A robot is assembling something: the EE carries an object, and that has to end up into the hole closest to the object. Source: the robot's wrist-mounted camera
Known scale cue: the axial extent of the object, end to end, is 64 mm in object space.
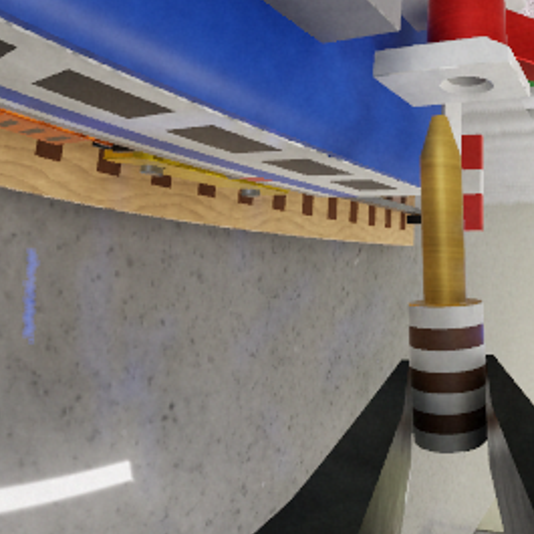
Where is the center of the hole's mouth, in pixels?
(467, 85)
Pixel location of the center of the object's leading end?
(439, 117)
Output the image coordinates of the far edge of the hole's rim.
(466, 92)
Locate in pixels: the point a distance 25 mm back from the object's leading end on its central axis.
(443, 246)
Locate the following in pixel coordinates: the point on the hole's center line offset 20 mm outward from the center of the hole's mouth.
(464, 177)
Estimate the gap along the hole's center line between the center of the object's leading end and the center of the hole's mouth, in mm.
9.5
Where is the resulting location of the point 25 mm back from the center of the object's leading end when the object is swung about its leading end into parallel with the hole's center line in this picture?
(434, 246)
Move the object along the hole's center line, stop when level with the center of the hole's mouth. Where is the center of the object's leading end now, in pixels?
(441, 71)
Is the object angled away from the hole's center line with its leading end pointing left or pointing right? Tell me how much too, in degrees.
4 degrees left
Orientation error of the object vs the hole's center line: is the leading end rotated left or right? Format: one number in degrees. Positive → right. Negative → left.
-4
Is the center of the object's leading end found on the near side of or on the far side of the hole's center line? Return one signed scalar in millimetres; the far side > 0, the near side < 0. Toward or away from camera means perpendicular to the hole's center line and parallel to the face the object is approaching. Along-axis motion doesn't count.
-7.4
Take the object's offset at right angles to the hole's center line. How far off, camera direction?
7.4 mm too close to the camera.
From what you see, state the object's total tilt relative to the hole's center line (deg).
4
